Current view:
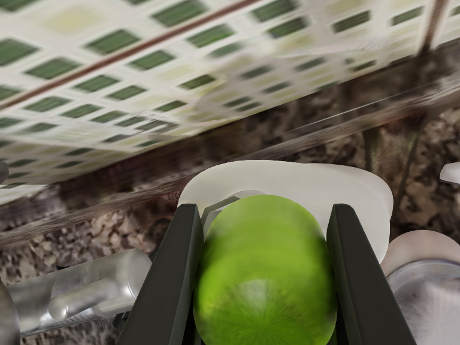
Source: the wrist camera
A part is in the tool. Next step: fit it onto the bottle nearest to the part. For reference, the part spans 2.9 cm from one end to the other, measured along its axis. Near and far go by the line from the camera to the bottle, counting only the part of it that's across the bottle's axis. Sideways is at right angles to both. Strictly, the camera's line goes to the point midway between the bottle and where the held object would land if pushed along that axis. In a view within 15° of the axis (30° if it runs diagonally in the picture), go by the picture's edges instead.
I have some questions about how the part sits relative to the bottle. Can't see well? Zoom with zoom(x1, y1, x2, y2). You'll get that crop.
zoom(130, 65, 410, 345)
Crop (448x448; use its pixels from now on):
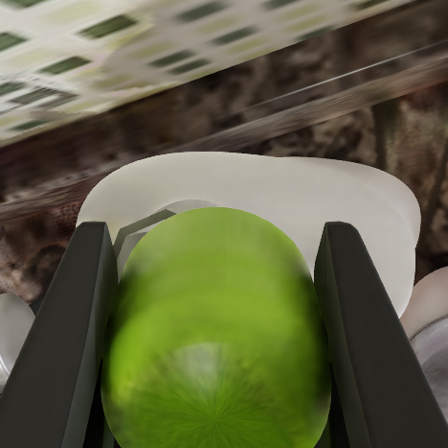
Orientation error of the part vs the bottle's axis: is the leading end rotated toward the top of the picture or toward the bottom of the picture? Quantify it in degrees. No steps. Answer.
Up, 20 degrees
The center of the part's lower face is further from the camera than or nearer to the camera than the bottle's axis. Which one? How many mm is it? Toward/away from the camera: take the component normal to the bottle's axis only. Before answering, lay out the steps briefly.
Leading end at (215, 296), bottle at (166, 279)
Gap along the axis ≈ 9.5 mm
Pushed straight on, it lands at (231, 287)
Its miss has a component of 54.3 px nearer to the camera
Scale that way ≈ 6.41 px/mm
Offset = 54.3 / 6.41 = 8.5 mm
So: Nearer, 8.5 mm
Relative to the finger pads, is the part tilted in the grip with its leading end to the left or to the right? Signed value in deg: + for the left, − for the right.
0
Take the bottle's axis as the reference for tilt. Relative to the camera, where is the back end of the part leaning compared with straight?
Toward the camera
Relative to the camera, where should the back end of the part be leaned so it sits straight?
Away from the camera
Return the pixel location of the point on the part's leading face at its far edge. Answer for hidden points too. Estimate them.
(134, 340)
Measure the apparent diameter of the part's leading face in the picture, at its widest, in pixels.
194 px
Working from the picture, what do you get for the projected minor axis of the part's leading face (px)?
177 px
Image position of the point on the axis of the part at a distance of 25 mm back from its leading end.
(214, 397)
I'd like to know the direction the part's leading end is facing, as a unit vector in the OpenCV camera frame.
[0.07, -0.27, 0.96]
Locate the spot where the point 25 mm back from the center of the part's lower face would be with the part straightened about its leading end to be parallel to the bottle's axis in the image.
(159, 332)
